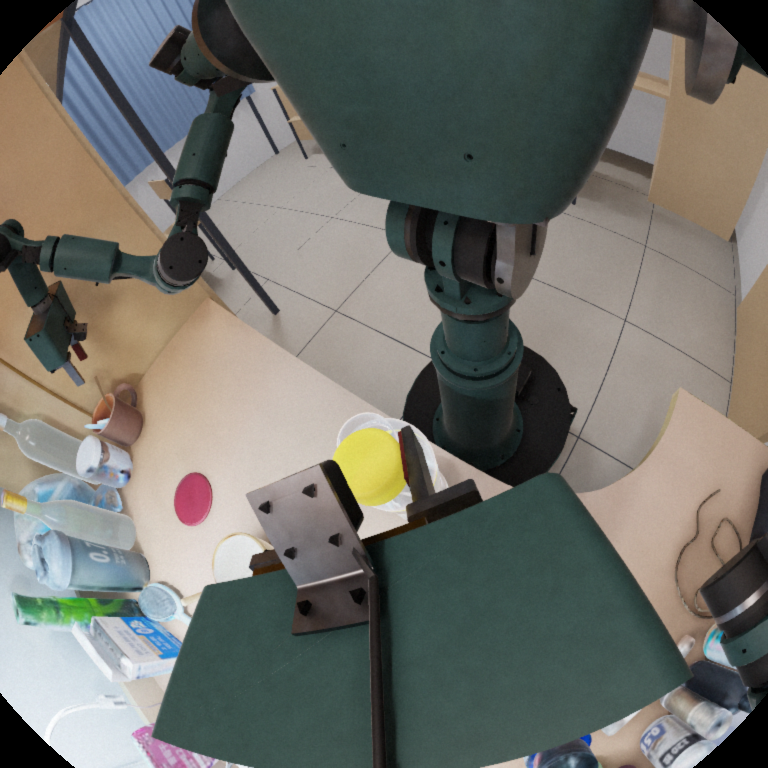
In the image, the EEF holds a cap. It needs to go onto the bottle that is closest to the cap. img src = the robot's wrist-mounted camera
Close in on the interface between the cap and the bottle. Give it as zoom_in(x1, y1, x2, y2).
zoom_in(260, 360, 500, 600)
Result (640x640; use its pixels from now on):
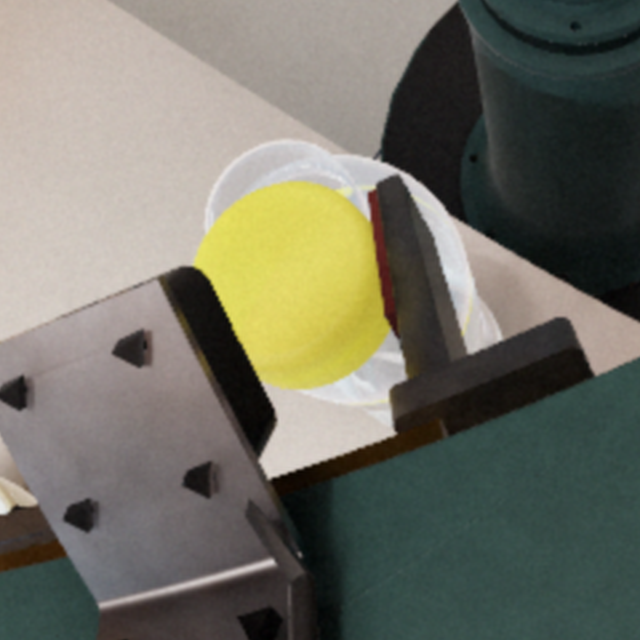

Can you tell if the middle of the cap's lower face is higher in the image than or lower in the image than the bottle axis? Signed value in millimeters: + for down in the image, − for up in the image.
22.8

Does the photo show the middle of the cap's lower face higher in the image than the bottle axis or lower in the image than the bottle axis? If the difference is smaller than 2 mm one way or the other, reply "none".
Lower
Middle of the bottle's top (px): x=279, y=213

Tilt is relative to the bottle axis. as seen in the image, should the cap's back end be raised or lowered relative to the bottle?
it should be lowered.
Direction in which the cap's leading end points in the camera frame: [0.36, 0.53, 0.77]
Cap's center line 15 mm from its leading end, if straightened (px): x=287, y=280
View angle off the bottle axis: 25°
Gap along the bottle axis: 11.3 mm
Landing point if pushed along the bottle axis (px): x=322, y=308
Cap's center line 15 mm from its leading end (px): x=279, y=272

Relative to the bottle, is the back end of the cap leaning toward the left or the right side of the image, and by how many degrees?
Toward the left side, 7 degrees

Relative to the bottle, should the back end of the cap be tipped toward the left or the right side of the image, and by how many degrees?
Toward the right side, 7 degrees
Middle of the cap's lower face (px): x=308, y=297
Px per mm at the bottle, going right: 4.1
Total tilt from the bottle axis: 9°
